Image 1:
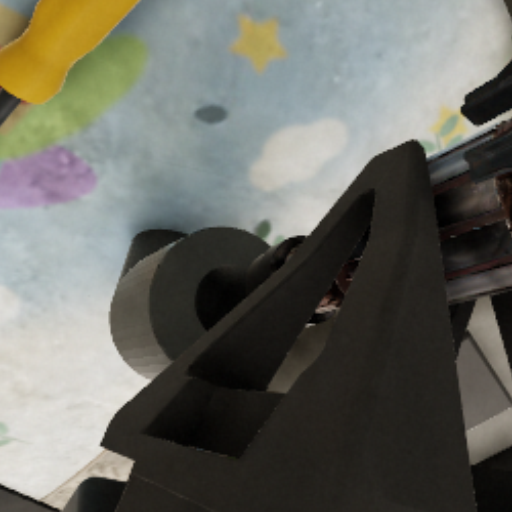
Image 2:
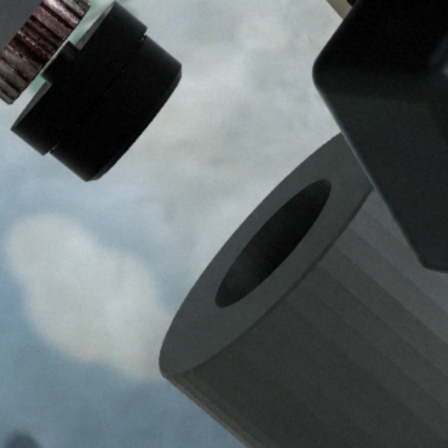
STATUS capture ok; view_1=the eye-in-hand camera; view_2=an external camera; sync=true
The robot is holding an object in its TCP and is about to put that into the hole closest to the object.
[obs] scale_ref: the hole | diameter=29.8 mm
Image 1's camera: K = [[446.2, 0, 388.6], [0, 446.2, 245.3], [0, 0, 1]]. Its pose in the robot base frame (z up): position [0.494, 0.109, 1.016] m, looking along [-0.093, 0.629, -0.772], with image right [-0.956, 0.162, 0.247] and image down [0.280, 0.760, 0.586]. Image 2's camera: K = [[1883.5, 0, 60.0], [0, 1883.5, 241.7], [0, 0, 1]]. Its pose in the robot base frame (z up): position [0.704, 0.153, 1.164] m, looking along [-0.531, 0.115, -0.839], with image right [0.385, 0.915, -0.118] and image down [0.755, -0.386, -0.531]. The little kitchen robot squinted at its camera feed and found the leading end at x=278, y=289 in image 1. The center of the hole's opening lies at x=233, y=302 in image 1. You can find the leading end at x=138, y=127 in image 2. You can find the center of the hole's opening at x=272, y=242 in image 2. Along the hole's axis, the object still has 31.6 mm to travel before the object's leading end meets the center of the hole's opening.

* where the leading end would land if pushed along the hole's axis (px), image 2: x=271, y=244

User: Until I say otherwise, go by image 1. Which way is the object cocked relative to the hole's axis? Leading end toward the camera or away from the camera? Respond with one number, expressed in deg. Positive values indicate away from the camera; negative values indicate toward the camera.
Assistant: -1
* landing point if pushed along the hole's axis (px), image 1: x=232, y=302
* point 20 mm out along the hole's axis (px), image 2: x=188, y=169
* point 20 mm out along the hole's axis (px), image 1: x=261, y=294

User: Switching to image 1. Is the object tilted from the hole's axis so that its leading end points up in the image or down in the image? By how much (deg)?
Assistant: down, 3°

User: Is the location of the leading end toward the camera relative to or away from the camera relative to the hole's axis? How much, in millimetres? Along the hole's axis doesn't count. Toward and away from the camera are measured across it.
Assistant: 0 mm
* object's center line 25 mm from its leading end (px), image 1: x=325, y=273

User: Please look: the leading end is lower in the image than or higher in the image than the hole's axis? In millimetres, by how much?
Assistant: 0 mm
